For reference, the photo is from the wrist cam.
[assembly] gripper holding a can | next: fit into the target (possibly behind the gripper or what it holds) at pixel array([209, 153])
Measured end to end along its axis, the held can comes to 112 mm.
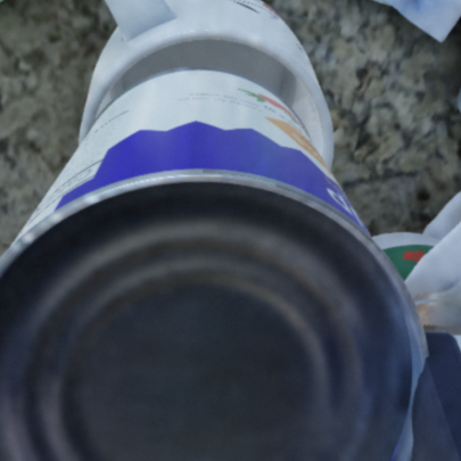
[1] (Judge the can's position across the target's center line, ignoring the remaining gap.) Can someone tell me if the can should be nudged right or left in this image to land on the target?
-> It should be nudged right.
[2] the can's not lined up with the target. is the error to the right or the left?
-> to the left
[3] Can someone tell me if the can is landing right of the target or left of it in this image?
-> It's landing left of it.
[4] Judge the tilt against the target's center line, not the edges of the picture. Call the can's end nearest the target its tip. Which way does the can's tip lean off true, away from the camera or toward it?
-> Away
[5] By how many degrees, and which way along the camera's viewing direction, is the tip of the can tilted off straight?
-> 6° away from the camera
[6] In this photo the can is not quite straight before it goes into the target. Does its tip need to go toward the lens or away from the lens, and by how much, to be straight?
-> Toward the lens, 6°
